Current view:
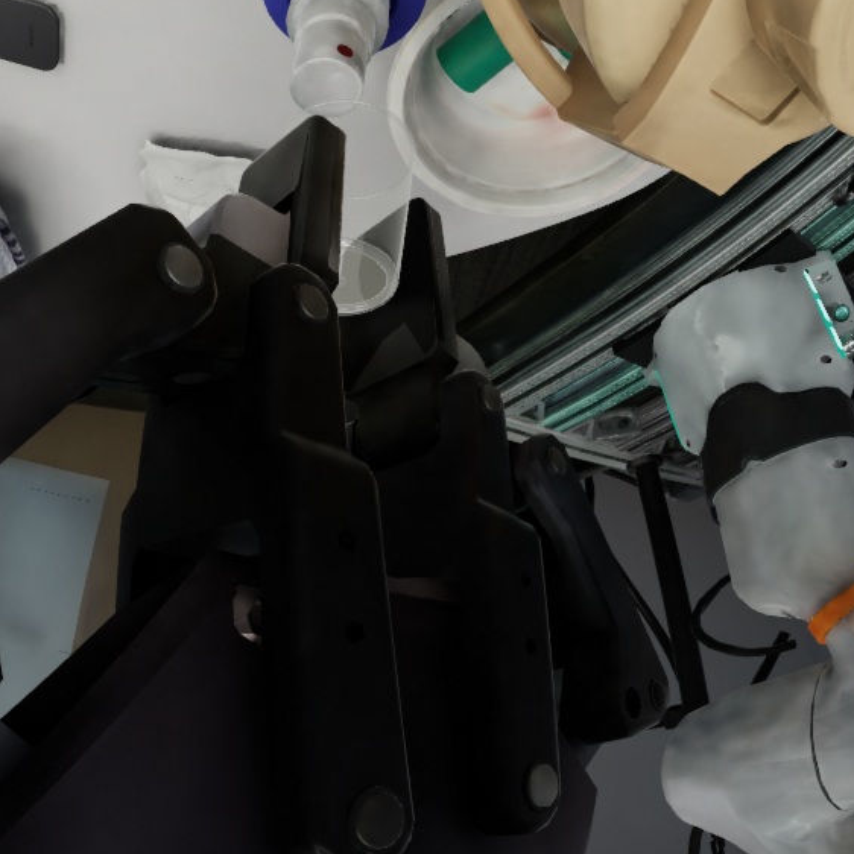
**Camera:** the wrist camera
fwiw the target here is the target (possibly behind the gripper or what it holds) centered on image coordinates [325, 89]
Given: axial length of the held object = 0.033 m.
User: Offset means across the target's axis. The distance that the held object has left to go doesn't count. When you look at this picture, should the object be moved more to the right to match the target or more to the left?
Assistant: left
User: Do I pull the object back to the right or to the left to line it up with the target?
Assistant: left
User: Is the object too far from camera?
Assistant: No
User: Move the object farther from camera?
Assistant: Yes
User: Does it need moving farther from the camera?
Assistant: Yes.
